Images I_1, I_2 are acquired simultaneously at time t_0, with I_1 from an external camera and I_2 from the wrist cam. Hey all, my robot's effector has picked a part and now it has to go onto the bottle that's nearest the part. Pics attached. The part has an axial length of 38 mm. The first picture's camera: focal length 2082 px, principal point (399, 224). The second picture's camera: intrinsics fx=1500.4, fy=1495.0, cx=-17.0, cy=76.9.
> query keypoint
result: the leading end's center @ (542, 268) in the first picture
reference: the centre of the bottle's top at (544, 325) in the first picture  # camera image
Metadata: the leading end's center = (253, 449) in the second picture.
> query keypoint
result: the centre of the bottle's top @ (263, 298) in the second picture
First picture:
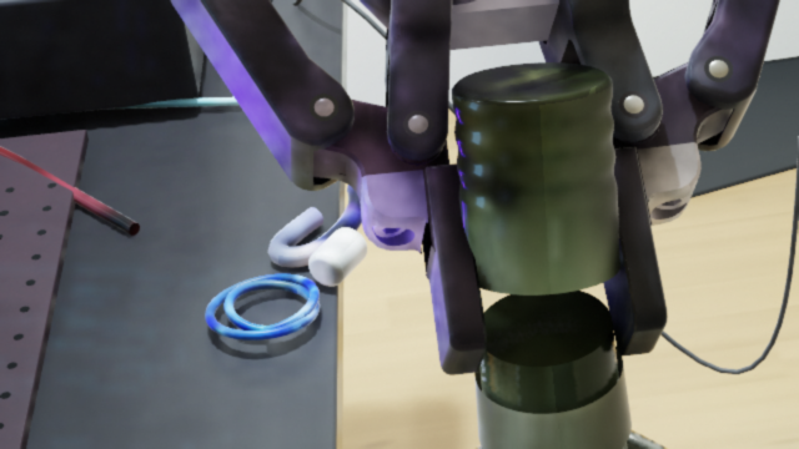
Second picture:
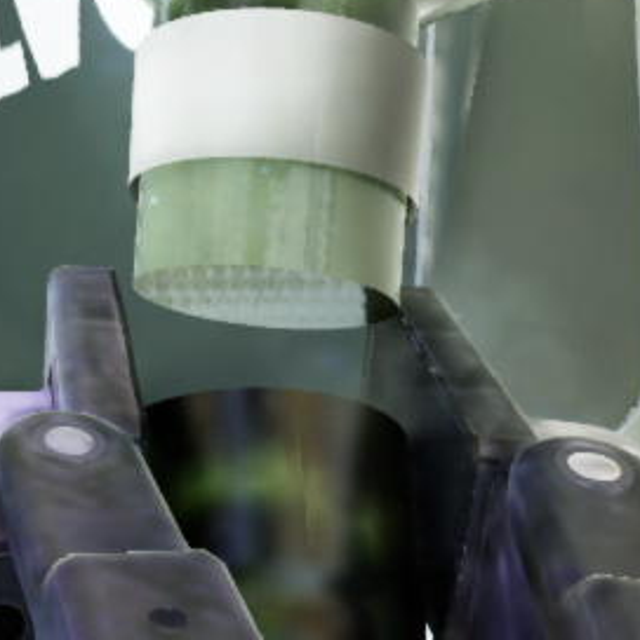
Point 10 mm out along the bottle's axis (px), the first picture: (540, 284)
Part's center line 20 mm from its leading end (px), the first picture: (536, 170)
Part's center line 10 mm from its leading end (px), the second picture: (259, 546)
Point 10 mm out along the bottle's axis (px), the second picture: (256, 394)
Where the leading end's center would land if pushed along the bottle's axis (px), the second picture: (263, 303)
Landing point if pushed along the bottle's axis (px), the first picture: (548, 331)
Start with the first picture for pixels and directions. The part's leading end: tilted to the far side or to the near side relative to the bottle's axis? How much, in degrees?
15 degrees to the near side
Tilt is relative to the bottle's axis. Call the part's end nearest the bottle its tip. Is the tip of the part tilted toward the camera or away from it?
toward
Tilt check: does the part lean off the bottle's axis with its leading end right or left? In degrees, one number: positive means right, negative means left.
-2
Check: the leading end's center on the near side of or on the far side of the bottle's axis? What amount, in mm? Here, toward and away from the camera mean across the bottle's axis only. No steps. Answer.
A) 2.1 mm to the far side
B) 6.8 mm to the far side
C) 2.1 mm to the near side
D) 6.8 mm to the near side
C
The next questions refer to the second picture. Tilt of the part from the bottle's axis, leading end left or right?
Left
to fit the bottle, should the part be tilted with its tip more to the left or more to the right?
right
